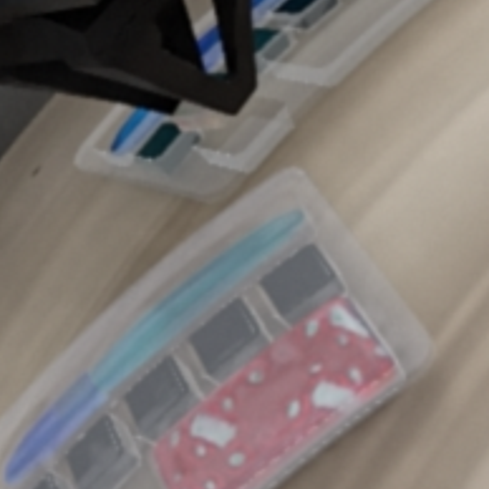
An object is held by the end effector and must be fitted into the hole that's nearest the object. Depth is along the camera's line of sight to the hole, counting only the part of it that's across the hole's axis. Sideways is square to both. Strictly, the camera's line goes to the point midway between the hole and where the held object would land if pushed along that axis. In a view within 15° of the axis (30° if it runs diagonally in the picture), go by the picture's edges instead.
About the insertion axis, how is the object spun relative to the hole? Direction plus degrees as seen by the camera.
CCW 15°
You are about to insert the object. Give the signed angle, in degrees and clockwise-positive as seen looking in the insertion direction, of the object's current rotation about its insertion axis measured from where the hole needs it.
-15°
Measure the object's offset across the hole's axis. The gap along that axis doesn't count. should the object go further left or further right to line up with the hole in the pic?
further right
